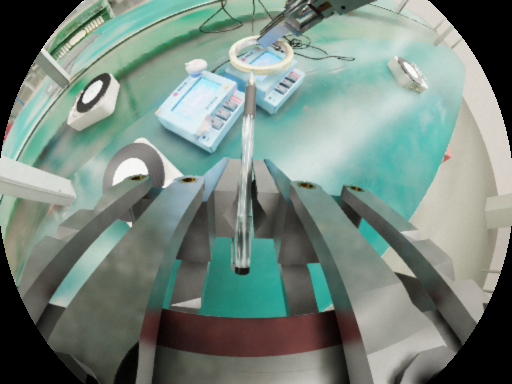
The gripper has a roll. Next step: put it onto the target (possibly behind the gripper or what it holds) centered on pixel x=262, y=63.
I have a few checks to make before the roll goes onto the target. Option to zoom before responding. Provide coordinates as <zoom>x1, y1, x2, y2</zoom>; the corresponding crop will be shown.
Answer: <zoom>200, 0, 340, 140</zoom>
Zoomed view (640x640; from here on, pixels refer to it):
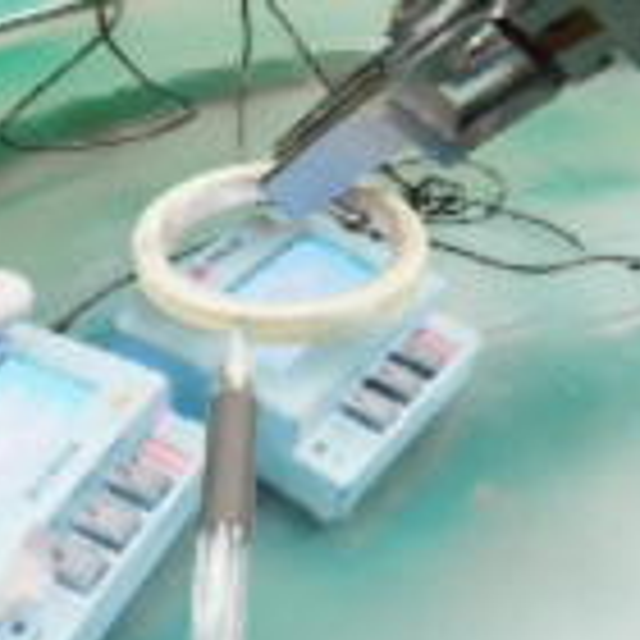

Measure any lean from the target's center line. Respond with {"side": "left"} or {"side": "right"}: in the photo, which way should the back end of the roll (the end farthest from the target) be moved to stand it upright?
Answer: {"side": "right"}

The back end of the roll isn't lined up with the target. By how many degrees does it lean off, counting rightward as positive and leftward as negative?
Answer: -7°

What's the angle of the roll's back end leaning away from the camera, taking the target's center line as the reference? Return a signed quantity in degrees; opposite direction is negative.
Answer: -1

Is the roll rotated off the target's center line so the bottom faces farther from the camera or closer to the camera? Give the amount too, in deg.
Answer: farther, 1°

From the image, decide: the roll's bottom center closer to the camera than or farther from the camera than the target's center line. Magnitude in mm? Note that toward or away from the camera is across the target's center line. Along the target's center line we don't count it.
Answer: Hard to tell from this view: somewhere between 4.0 mm closer and 7.0 mm farther. A closer look or another angle would help.

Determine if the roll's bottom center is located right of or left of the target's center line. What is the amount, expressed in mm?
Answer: left, 4.2 mm

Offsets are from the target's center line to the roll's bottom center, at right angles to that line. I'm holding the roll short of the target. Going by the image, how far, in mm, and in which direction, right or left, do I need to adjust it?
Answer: 4.2 mm, right
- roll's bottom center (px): (279, 256)
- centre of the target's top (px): (287, 292)
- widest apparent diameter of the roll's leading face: 285 px
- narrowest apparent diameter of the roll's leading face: 160 px
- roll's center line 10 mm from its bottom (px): (278, 234)
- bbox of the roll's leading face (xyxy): [138, 186, 422, 347]
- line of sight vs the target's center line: 50°
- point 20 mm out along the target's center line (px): (293, 249)
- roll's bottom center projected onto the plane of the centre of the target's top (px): (275, 286)
